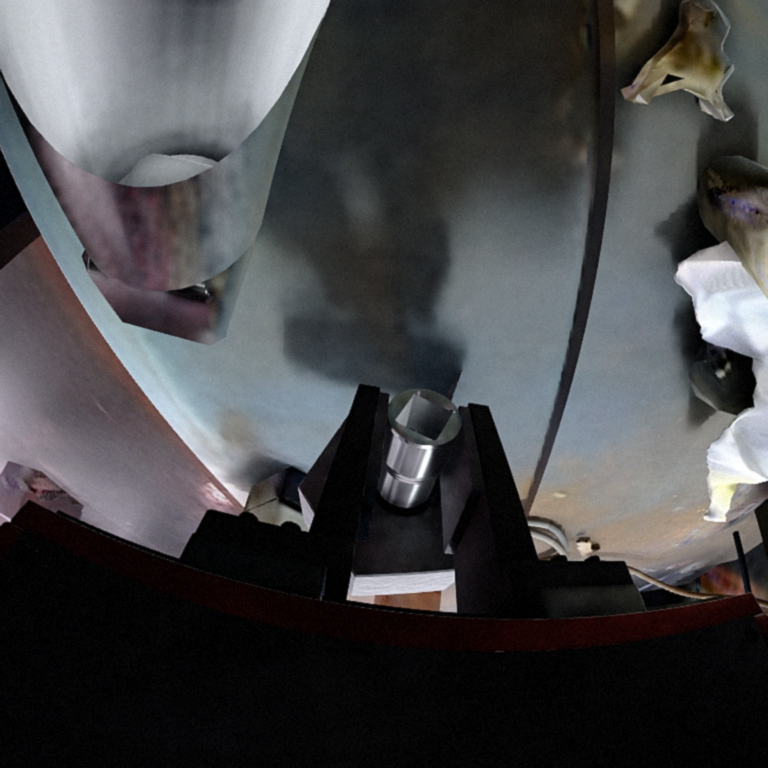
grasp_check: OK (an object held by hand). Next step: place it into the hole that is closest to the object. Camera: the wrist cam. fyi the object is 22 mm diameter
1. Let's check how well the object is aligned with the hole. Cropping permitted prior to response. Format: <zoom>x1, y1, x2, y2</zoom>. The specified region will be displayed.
<zoom>310, 380, 470, 540</zoom>
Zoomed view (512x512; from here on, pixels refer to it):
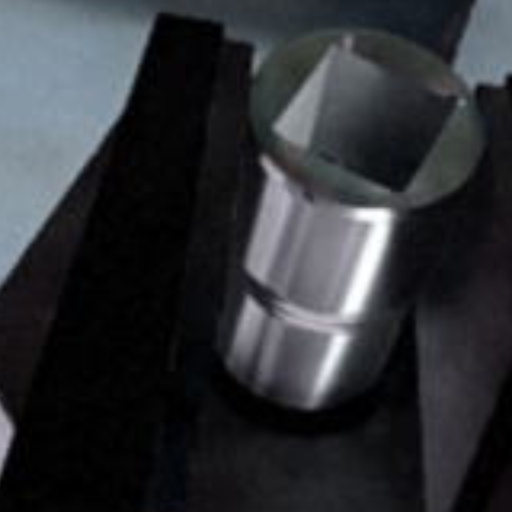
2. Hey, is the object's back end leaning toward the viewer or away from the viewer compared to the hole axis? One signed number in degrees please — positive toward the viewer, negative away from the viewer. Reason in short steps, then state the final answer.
If it were straight, the object would be seen about 28° from end-on
It's seen about 33° from end-on
Its back end leans 33 - 28 = 5° away from the viewer, so its leading end points toward the viewer
=> -5
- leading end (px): [301, 333]
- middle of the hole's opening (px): [302, 338]
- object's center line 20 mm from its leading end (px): [333, 229]
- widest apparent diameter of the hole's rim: 214 px
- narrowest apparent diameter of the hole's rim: 187 px
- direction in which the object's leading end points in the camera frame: [-0.12, 0.71, 0.69]
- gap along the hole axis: 0.9 mm
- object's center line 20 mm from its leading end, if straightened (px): [332, 242]
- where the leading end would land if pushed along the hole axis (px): [300, 337]
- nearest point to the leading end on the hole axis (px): [303, 335]
